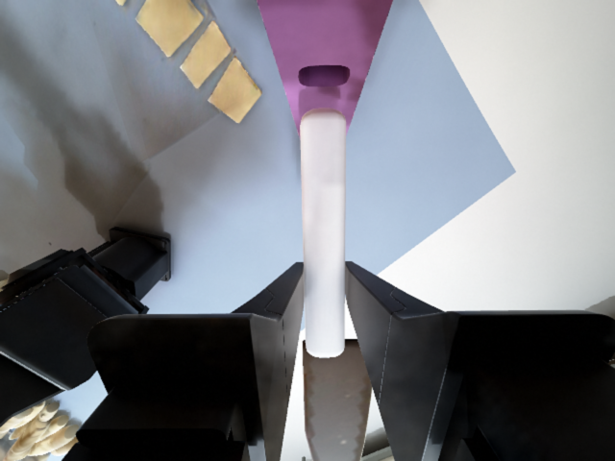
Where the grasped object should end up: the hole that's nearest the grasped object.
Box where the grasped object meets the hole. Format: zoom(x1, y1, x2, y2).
zoom(150, 0, 450, 300)
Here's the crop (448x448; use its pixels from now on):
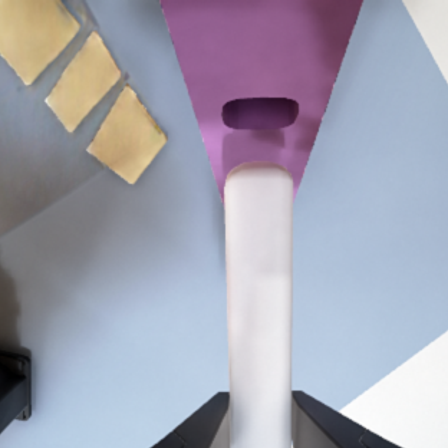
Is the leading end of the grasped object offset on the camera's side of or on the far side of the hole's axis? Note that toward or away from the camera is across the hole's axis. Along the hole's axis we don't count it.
far side
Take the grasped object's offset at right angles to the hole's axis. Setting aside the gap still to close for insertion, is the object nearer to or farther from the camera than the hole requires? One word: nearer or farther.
farther
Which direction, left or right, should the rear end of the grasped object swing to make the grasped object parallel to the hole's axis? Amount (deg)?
0°
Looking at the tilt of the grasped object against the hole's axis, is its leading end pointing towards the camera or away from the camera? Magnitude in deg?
towards, 3°
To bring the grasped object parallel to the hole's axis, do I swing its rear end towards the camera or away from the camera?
towards
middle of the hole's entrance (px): [259, 114]
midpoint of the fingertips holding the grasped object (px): [256, 406]
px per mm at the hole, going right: 3.7
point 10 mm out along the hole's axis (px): [260, 153]
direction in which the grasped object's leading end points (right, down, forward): [-0.02, -0.99, -0.16]
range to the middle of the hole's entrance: 10.9 cm
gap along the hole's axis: 10.9 mm
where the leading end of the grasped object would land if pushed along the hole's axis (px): [258, 123]
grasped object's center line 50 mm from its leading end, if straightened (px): [259, 335]
